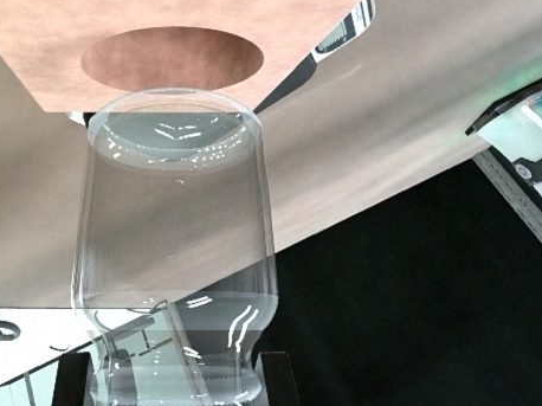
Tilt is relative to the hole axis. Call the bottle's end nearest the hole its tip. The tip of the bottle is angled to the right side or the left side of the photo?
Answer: It is angled to the right side.

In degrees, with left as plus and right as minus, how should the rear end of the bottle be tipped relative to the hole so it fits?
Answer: -2°

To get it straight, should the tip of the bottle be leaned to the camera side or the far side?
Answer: Lean it 12° to the camera side.

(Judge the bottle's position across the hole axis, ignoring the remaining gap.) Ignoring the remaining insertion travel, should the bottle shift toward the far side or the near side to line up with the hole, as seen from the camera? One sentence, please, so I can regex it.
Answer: It should shift toward the near side.
